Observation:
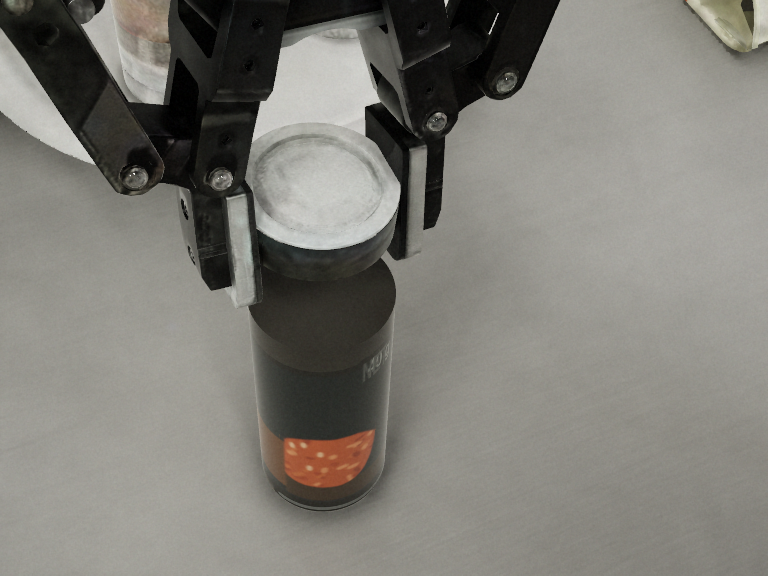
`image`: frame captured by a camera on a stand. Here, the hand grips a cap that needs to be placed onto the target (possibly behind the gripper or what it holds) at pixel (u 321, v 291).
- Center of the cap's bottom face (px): [314, 216]
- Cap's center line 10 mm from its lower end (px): [317, 190]
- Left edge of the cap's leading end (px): [232, 213]
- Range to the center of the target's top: 31.5 cm

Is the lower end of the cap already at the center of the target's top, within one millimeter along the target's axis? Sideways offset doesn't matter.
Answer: No
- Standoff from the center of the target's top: 29.4 mm
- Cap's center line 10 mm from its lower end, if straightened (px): [314, 189]
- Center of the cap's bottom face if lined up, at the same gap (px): [320, 218]

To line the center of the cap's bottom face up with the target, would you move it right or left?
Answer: Right

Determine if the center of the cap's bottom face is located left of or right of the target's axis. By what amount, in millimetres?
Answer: Left, 1.6 mm

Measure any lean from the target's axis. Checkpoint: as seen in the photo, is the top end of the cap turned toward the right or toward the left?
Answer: right

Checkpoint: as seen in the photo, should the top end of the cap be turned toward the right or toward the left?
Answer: left

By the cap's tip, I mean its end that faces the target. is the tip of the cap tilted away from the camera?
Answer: yes

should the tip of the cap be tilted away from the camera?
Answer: no

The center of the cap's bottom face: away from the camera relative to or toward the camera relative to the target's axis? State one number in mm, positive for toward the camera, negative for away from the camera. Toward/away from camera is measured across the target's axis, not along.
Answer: -0.5
